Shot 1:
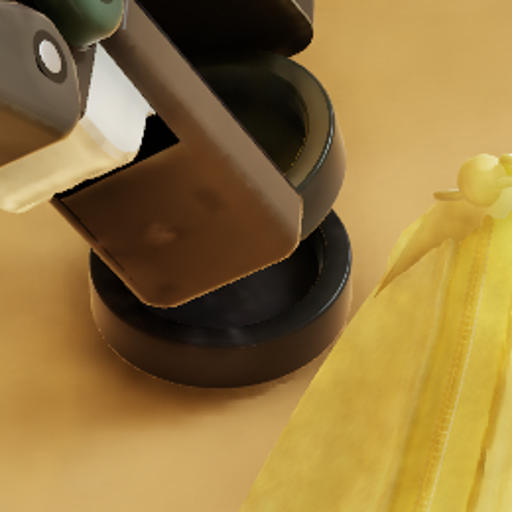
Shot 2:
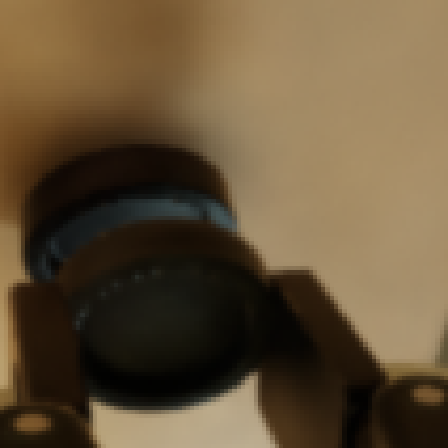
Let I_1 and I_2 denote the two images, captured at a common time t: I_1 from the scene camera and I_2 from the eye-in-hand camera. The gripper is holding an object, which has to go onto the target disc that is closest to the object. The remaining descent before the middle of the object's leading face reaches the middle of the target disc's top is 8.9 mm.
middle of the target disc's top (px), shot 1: (220, 252)
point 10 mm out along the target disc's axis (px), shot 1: (219, 191)
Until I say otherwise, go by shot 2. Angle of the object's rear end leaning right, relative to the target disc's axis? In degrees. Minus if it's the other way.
-1
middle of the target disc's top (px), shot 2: (131, 251)
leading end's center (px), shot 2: (159, 300)
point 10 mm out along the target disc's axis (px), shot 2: (141, 310)
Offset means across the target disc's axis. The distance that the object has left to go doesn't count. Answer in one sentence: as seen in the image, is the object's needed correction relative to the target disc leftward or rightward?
Its needed correction is leftward.
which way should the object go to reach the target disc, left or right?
left
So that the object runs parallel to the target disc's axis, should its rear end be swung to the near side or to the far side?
far side
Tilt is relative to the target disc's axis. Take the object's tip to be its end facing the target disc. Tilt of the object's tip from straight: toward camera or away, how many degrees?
Away, 13°
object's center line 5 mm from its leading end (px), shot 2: (163, 326)
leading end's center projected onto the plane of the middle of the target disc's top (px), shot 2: (149, 249)
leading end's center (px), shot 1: (217, 183)
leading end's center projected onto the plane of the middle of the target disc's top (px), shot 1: (218, 237)
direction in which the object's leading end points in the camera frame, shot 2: [-0.03, -0.63, 0.77]
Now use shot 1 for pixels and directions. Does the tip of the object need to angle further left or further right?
Further left
